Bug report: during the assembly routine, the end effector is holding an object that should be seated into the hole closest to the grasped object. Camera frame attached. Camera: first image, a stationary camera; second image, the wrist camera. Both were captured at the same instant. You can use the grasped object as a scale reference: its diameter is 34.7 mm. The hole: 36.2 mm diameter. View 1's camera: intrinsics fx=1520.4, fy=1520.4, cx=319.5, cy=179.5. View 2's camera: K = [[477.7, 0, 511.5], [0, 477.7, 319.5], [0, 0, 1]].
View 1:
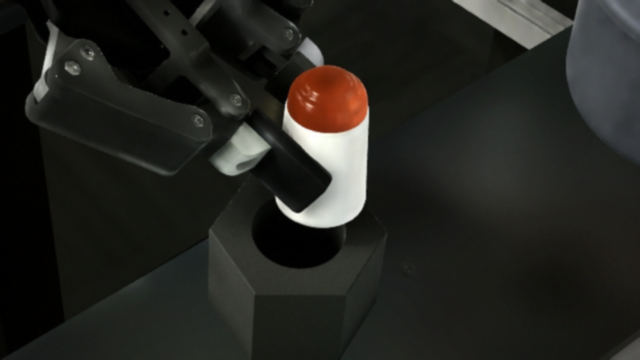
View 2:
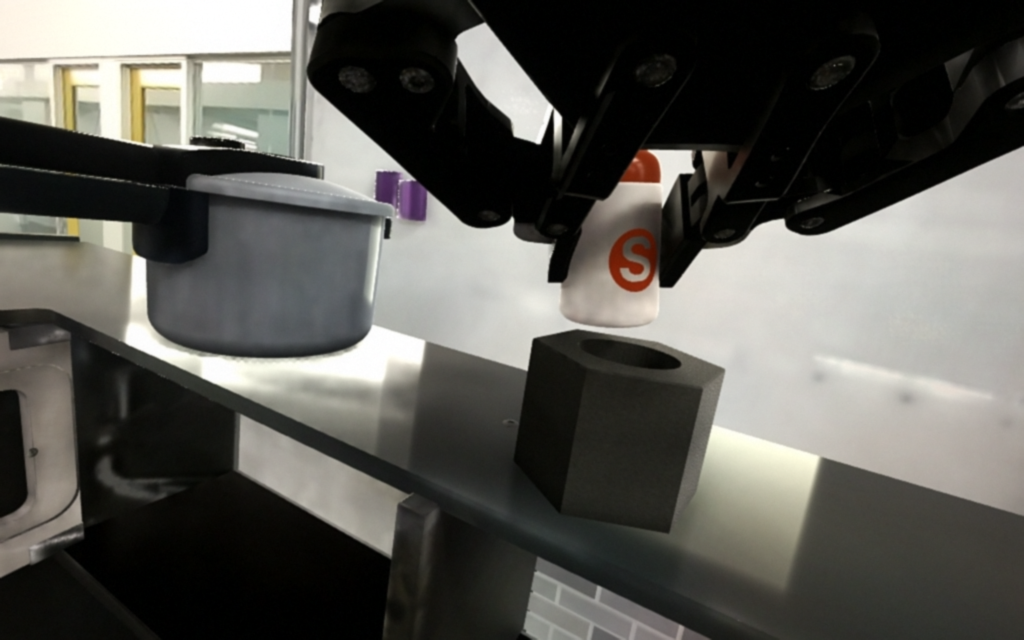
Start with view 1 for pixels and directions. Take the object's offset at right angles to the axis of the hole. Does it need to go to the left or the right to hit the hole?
left

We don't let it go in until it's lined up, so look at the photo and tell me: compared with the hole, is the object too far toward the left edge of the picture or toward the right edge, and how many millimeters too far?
Toward the right edge, 7 mm

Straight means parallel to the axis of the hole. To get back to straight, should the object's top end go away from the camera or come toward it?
Toward

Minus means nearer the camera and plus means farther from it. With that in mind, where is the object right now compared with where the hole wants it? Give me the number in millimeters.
+7 mm

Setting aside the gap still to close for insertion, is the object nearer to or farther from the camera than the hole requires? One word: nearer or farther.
farther

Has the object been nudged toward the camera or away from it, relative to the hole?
Away from it
